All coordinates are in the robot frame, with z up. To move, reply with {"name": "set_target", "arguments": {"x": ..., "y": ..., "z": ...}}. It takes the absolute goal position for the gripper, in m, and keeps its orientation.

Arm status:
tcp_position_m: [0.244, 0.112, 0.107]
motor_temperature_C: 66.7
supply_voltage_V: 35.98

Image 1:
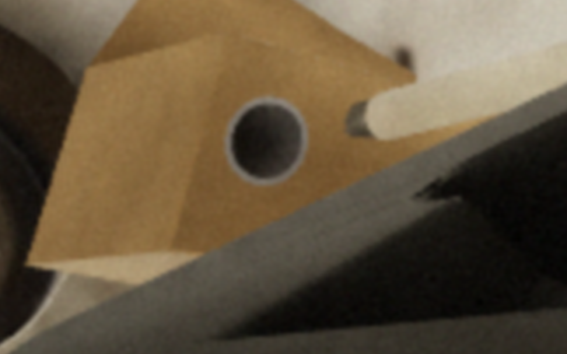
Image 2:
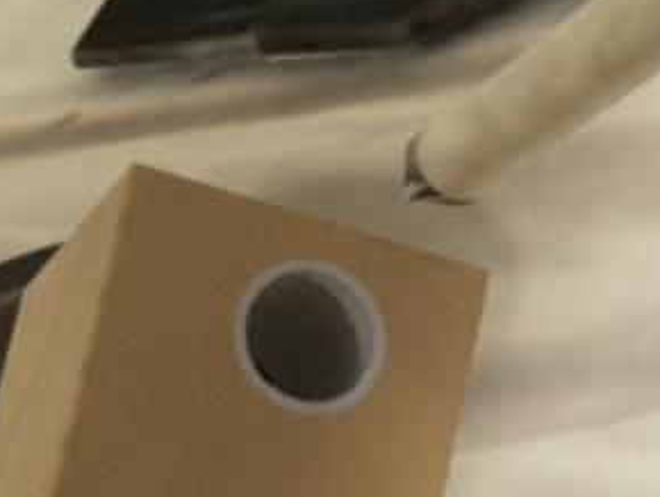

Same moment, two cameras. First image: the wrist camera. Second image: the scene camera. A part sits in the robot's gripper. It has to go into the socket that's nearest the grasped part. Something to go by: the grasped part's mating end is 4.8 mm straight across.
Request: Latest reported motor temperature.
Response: 66.7 C
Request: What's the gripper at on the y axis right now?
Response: 0.112 m
